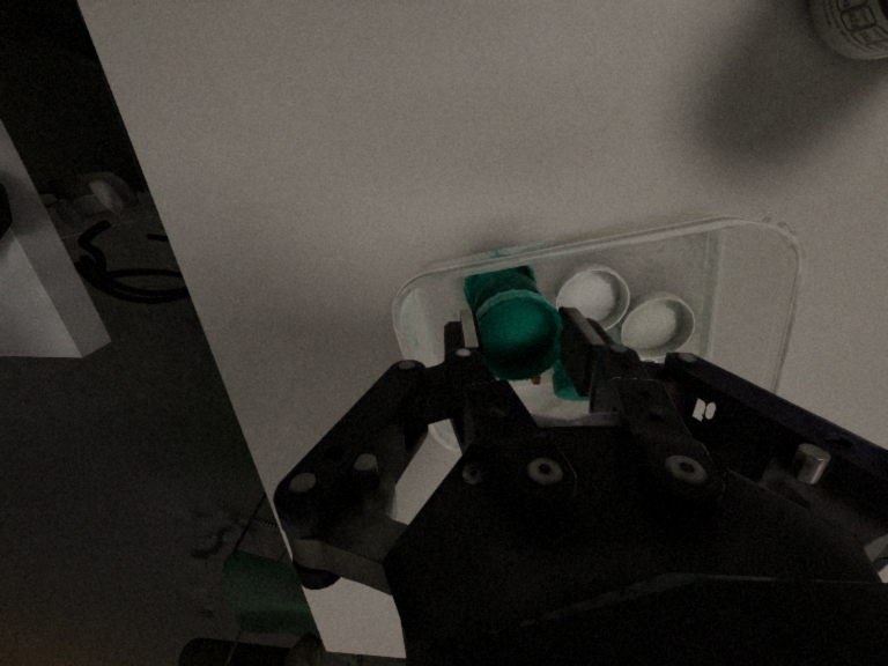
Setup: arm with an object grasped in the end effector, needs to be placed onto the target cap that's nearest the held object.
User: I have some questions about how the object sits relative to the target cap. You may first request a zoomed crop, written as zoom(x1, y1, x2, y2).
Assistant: zoom(430, 220, 620, 410)
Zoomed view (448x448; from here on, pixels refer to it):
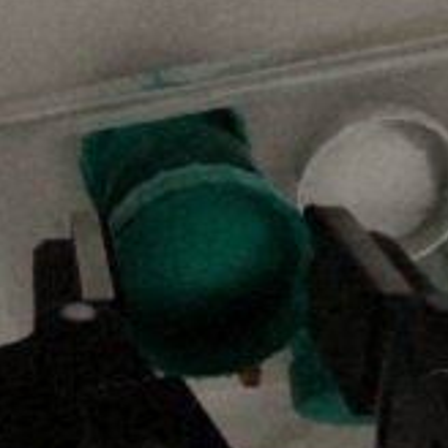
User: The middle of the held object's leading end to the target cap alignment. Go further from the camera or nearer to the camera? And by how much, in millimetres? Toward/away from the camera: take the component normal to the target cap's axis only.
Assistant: 7.2 mm further
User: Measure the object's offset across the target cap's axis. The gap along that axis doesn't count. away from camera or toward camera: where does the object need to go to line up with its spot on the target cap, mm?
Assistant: away from camera, 7.2 mm
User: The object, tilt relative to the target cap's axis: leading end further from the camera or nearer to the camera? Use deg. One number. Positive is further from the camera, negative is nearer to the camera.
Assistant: 0
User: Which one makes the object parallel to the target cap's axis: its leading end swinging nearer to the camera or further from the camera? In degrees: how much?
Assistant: 0°
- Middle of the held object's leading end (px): (198, 257)
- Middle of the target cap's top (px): (187, 217)
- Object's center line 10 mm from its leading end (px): (207, 281)
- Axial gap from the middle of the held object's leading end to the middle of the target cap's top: 34.1 mm
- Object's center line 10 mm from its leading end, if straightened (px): (202, 283)
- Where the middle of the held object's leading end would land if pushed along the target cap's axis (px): (185, 188)
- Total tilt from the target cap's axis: 5°
